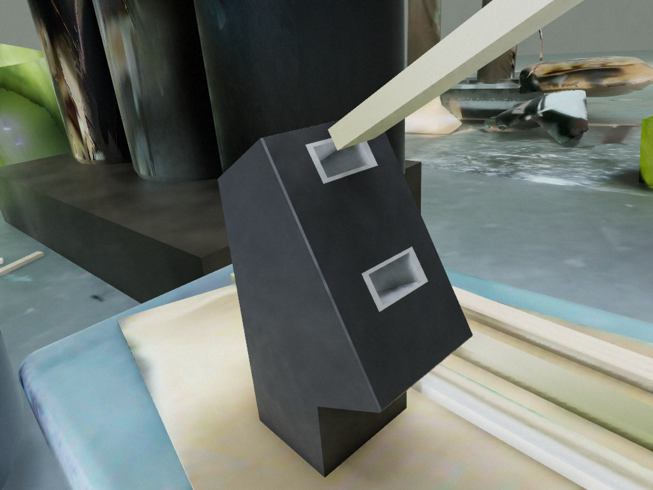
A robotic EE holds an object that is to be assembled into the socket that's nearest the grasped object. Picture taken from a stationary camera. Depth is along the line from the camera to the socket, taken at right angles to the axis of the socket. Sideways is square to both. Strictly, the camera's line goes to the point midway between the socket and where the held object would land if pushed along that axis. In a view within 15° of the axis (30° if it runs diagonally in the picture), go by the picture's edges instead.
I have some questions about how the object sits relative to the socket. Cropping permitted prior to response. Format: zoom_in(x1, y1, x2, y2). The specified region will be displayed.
zoom_in(300, 0, 540, 240)
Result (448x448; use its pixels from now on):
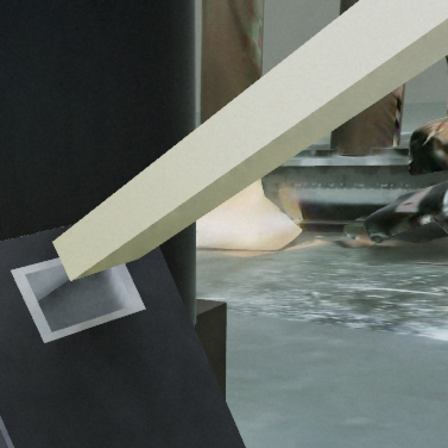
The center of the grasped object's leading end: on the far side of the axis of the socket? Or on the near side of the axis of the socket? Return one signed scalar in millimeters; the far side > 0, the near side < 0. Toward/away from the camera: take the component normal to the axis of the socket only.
3.0
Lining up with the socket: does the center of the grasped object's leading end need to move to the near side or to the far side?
Near side
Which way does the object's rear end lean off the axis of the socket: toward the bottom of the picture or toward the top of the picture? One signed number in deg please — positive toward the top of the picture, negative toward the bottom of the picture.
0
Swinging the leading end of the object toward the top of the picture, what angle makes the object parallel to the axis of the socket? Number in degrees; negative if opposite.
0
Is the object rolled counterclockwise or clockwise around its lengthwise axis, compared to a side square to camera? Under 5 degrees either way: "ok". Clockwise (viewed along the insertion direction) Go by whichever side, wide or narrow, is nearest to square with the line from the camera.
Clockwise
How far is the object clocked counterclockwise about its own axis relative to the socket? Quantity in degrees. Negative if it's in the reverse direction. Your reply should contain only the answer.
1
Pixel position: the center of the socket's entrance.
(81, 290)
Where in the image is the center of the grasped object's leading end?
(95, 251)
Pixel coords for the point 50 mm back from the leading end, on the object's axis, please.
(394, 36)
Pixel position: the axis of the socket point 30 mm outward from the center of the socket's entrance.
(226, 194)
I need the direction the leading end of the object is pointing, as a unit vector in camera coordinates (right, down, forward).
[-0.55, 0.23, 0.80]
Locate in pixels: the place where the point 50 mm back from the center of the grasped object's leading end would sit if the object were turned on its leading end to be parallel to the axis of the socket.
(394, 39)
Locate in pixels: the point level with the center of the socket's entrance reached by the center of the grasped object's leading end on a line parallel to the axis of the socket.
(80, 262)
